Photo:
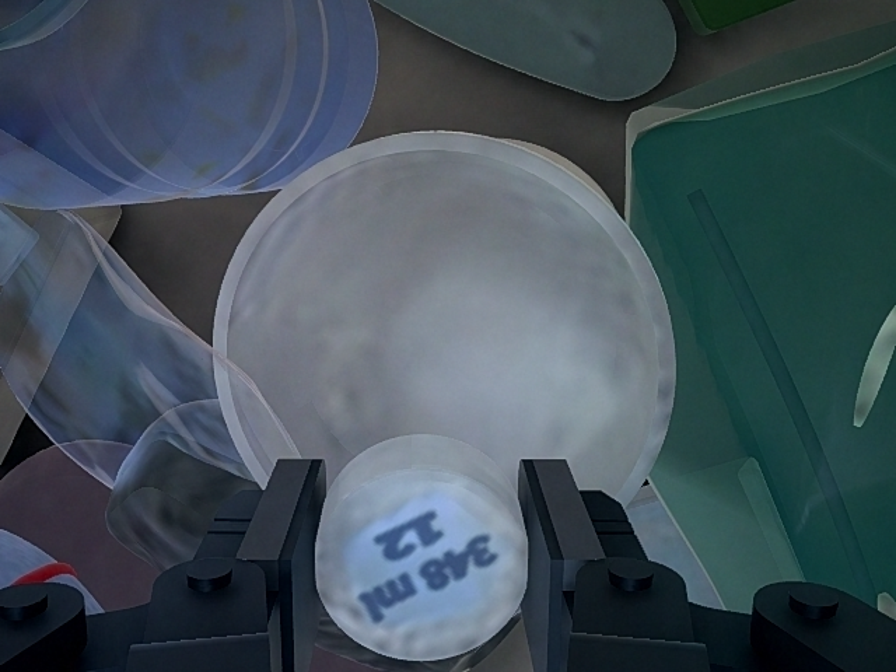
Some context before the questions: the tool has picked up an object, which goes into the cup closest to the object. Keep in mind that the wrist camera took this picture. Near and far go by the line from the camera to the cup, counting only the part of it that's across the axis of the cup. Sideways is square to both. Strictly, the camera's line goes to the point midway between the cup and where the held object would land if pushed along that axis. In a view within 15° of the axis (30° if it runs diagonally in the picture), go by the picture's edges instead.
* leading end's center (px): [421, 526]
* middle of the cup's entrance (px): [435, 371]
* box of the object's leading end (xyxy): [320, 432, 521, 615]
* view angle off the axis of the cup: 19 degrees
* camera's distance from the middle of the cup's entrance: 16.5 cm
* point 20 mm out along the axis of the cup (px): [410, 411]
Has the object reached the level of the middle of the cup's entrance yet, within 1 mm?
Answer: no
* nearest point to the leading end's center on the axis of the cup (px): [419, 397]
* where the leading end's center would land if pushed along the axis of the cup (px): [436, 491]
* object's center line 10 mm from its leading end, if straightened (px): [408, 556]
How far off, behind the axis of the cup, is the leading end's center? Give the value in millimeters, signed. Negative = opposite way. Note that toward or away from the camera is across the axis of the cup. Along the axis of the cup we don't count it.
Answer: 18.5
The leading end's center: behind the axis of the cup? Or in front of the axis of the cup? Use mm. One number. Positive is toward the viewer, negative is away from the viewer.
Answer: -18.5
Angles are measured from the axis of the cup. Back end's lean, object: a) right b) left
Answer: a
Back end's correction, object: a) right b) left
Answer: b
